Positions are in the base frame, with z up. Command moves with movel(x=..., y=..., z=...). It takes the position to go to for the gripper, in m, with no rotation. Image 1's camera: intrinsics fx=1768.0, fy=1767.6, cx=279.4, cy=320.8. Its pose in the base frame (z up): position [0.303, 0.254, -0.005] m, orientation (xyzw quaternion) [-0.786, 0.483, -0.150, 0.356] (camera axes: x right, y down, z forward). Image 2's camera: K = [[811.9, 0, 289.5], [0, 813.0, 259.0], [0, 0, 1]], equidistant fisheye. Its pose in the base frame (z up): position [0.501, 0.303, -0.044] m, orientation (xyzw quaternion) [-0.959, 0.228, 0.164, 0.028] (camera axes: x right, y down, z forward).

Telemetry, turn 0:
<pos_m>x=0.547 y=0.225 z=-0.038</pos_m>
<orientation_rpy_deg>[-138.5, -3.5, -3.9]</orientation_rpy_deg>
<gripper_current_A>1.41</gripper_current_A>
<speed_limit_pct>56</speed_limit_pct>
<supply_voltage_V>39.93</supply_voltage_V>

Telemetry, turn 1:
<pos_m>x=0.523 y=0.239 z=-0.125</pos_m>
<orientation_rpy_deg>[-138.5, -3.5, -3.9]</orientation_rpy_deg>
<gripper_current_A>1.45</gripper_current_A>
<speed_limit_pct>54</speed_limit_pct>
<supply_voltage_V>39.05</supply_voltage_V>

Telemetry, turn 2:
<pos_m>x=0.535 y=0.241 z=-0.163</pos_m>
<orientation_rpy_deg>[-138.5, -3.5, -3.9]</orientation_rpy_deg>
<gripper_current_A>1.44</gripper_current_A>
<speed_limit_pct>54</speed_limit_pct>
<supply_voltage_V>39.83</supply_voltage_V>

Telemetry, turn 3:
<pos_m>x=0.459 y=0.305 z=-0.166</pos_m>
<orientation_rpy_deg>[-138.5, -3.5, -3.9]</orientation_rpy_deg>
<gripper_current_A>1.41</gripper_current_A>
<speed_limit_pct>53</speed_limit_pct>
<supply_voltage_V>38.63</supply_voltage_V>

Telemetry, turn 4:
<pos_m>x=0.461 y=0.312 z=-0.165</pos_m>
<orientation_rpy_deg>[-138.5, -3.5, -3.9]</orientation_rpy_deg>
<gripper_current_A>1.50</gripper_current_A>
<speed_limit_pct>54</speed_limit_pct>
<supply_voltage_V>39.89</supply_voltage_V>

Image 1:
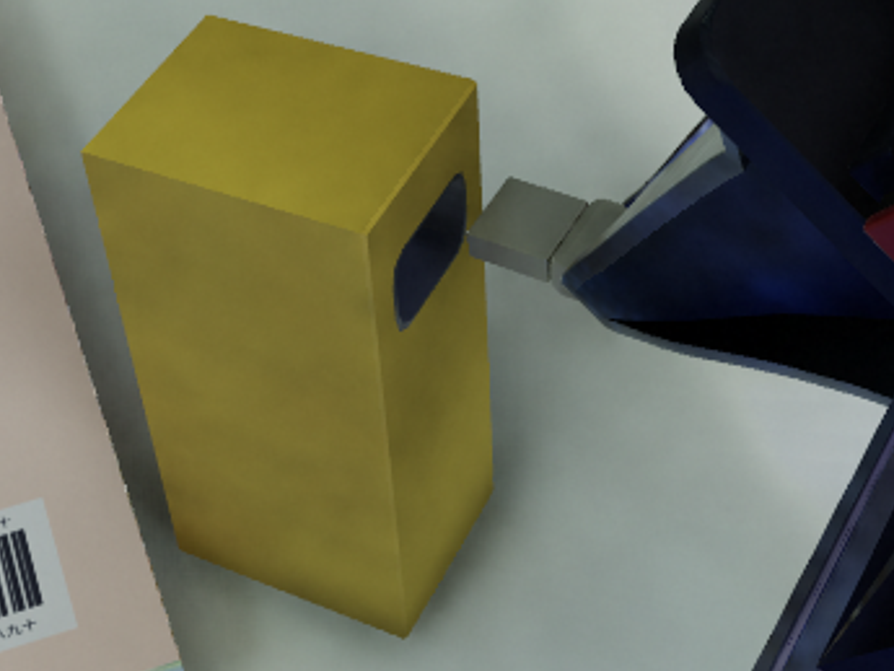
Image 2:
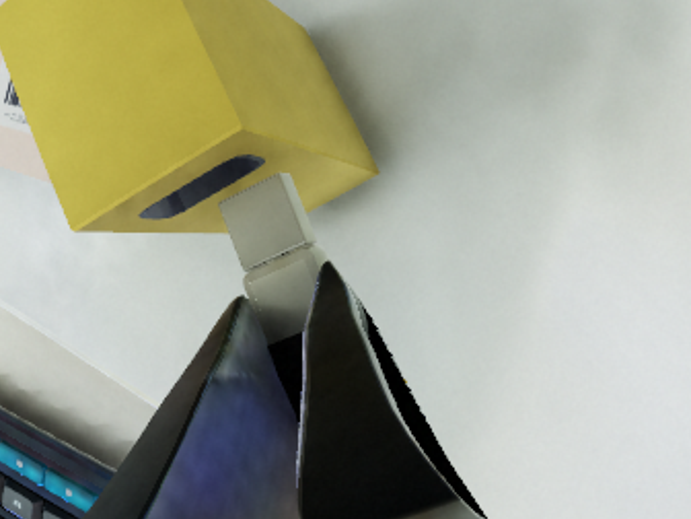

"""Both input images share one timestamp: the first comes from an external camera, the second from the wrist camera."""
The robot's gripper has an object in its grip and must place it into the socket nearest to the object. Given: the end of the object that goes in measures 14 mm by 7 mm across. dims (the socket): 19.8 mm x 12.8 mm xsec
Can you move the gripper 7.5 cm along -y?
movel(x=0.461, y=0.237, z=-0.165)
